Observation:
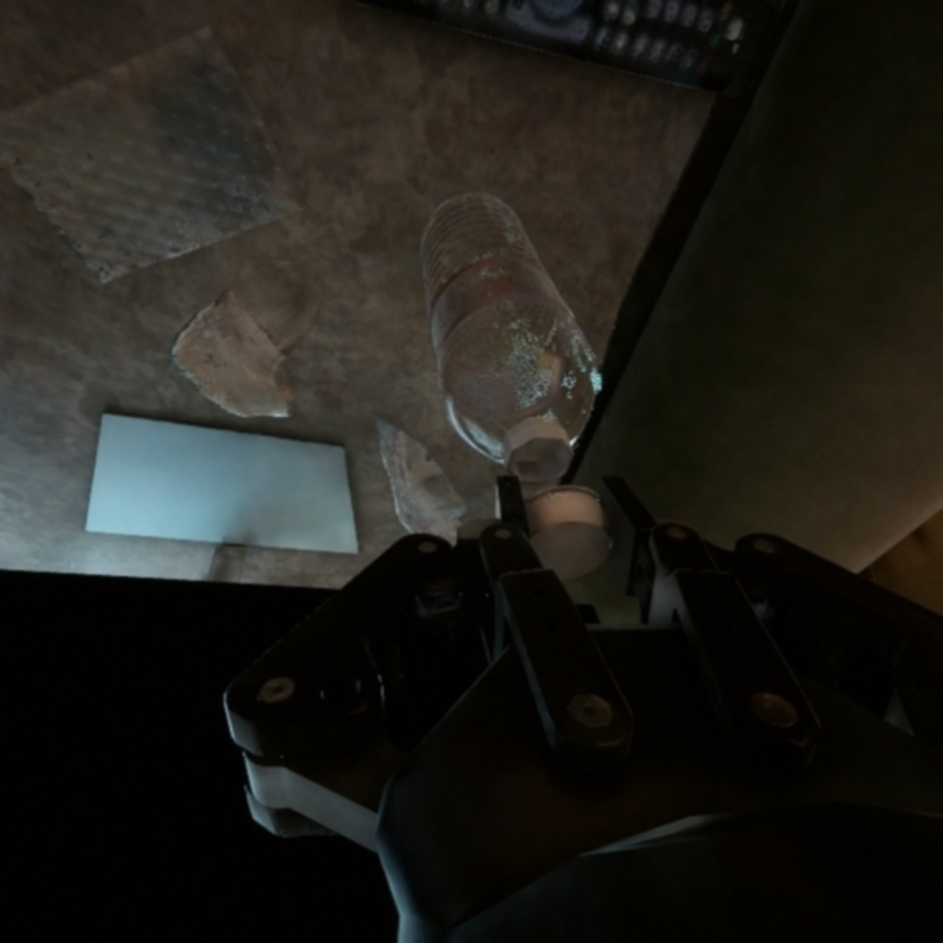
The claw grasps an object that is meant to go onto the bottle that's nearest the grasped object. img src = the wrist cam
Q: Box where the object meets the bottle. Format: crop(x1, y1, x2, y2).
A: crop(450, 380, 650, 580)
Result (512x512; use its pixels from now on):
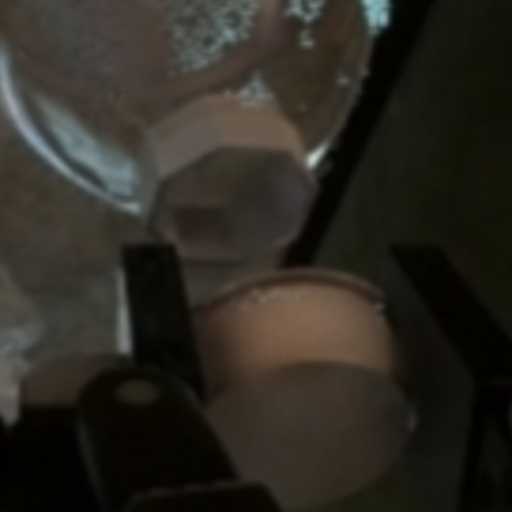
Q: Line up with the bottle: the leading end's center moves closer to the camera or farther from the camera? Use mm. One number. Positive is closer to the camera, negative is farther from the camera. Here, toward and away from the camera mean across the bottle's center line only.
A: 0
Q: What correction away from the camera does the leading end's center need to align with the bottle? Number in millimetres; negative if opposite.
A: 0
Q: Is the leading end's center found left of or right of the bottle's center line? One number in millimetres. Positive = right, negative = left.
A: 1
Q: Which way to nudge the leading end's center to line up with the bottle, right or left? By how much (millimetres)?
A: Left, 1 mm
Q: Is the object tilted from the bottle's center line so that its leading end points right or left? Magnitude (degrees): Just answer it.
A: Right, 1 degree
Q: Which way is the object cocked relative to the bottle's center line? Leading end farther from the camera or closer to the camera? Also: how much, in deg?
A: Farther, 6 degrees
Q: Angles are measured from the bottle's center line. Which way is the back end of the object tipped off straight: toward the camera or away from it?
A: The back end is tipped toward the camera.
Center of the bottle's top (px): (230, 209)
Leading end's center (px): (281, 356)
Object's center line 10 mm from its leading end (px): (298, 415)
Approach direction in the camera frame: [-0.12, -0.71, 0.70]
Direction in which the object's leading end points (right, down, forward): [-0.07, -0.64, 0.76]
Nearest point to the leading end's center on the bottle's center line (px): (276, 358)
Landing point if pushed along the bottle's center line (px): (234, 207)
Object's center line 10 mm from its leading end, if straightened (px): (301, 420)
